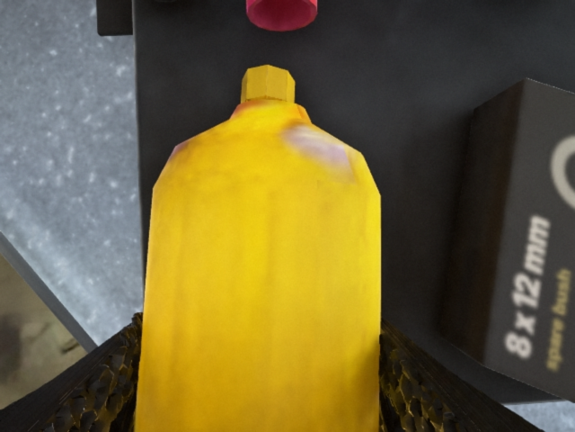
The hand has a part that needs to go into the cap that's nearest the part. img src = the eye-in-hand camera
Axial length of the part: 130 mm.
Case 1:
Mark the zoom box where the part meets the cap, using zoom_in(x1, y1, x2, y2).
zoom_in(140, 0, 420, 280)
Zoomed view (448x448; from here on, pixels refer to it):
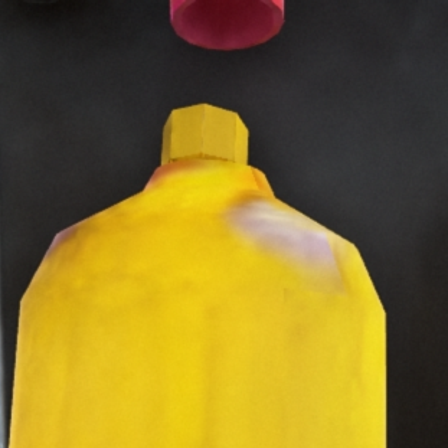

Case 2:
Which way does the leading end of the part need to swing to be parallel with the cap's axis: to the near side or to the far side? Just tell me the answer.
near side

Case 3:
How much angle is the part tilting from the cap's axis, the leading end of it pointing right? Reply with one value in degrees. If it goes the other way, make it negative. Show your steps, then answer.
Leading end at [205, 129]
50 mm back along its center line: [192, 404]
If it were straight, that would be at [208, 401]
The difference has a component of 13.9 px left
At about 5.66 px/mm, that's 13.9 / 5.66 = 2.5 mm
Its rear end leans asin(2.5 / 50) = 3° that way, so its leading end points right
So: 3

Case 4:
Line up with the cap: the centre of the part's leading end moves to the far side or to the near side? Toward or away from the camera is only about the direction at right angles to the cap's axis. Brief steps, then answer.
Leading end at [205, 129], cap at [227, 21]
Gap along the axis ≈ 17.7 mm
Pushed straight in, it lands at [205, 29]
Its miss has a component of 8.0 px to the far side
Scale that way ≈ 3.08 px/mm
Offset = 8.0 / 3.08 = 2.6 mm
So: near side
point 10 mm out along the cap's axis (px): [227, 79]
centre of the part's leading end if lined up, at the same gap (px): [228, 124]
